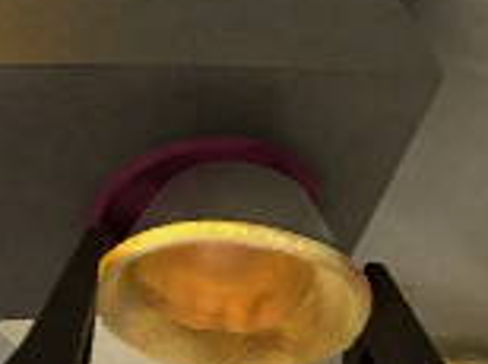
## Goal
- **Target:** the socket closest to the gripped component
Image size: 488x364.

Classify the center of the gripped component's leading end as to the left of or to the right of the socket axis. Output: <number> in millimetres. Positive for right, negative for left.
+6.7

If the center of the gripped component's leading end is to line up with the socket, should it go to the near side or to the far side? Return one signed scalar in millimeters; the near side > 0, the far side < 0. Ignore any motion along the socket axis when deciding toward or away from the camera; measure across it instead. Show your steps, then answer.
Leading end at [231, 210], socket at [201, 223]
Gap along the axis ≈ 5.7 mm
Pushed straight in, it lands at [226, 189]
Its miss has a component of 26.8 px to the near side
Scale that way ≈ 2.98 px/mm
Offset = 26.8 / 2.98 = 9.0 mm
=> -9.0

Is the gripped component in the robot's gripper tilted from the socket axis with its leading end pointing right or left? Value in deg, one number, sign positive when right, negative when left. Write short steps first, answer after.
Leading end at [231, 210]
20 mm back along its center line: [229, 297]
If it were straight, that would be at [254, 294]
The difference has a component of 24.9 px left
At about 5.49 px/mm, that's 24.9 / 5.49 = 4.5 mm
Its rear end leans asin(4.5 / 20) = 13° that way, so its leading end points right
=> +13
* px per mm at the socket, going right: 4.7
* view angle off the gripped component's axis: 52°
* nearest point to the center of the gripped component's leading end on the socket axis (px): [206, 244]
